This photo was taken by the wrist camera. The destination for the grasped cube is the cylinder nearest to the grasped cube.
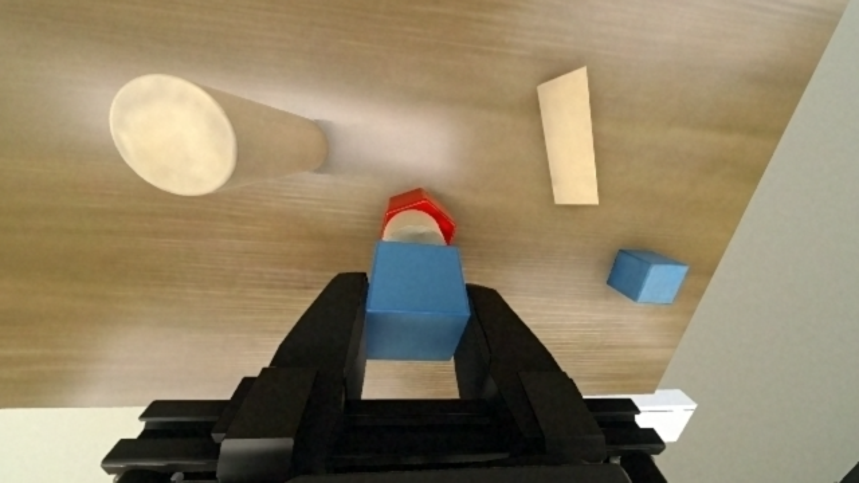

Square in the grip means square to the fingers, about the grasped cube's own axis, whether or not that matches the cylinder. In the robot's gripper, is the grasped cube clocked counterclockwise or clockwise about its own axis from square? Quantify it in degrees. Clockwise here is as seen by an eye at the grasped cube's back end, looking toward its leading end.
1 degree clockwise
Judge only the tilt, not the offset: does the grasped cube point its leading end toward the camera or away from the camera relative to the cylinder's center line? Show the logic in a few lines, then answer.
If it were straight, the grasped cube would be seen about 26° from end-on
It's seen about 47° from end-on
Its back end leans 47 - 26 = 21° away from the camera, so its leading end points toward the camera
=> Toward
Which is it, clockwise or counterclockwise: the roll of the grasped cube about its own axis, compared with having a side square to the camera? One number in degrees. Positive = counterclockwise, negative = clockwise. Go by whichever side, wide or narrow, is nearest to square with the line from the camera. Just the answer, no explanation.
-6
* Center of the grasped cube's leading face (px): (414, 269)
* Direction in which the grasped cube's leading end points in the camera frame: [-0.05, -0.65, 0.76]
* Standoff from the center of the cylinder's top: 9.6 mm
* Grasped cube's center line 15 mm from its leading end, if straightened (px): (416, 289)
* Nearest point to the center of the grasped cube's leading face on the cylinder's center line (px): (416, 269)
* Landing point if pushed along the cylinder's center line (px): (413, 259)
